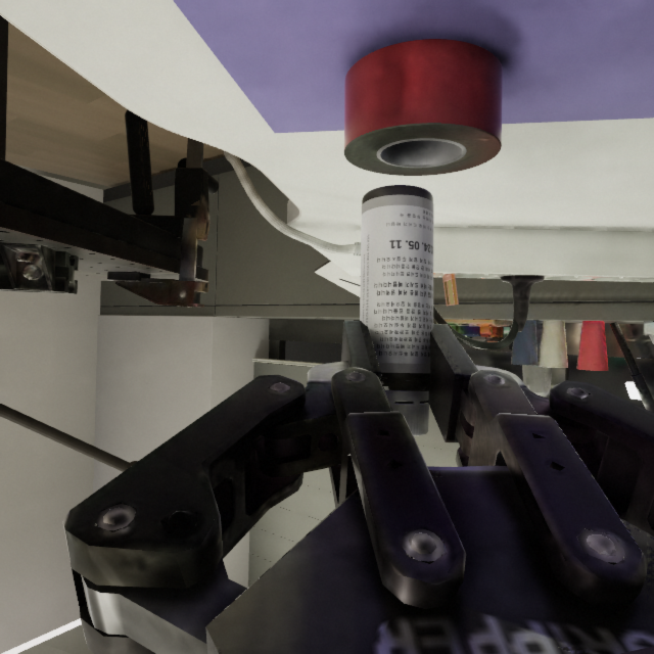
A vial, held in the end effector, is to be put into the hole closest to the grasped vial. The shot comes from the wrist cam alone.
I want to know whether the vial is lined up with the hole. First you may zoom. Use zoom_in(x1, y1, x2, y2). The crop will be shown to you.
zoom_in(230, 110, 600, 480)
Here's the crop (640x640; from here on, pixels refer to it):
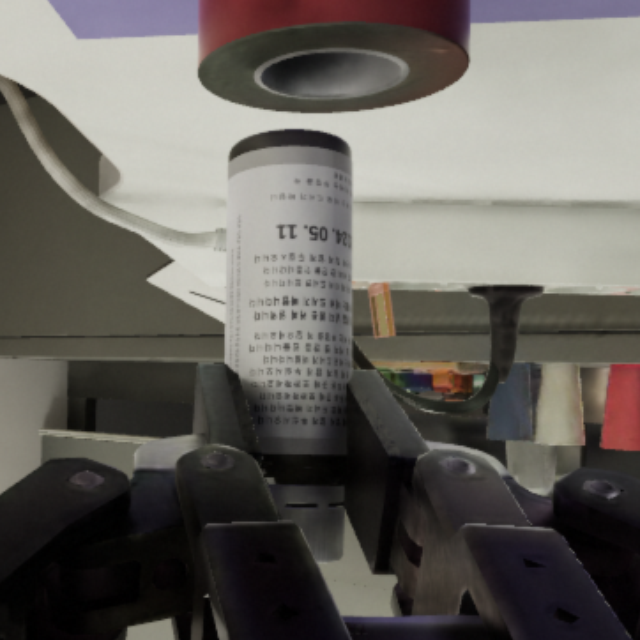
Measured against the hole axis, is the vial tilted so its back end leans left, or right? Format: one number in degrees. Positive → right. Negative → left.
1
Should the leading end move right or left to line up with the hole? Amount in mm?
7.4 mm right
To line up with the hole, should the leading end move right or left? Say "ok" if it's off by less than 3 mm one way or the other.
Right
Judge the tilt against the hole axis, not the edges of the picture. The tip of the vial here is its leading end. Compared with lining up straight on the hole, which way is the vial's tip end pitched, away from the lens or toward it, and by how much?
Away from the lens, 5°
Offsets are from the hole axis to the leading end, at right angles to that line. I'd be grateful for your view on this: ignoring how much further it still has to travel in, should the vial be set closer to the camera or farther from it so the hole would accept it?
farther
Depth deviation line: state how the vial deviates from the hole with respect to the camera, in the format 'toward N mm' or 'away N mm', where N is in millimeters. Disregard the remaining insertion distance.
toward 3.1 mm
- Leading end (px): [289, 148]
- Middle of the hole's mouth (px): [330, 76]
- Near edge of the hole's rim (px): [332, 51]
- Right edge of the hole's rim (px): [401, 74]
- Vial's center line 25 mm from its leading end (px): [288, 275]
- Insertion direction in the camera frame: [0.02, -1.00, -0.01]
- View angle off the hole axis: 72°
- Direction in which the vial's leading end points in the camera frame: [0.02, -1.00, 0.08]
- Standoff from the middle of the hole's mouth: 14.6 mm
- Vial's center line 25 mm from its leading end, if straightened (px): [286, 277]
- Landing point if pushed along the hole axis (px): [291, 72]
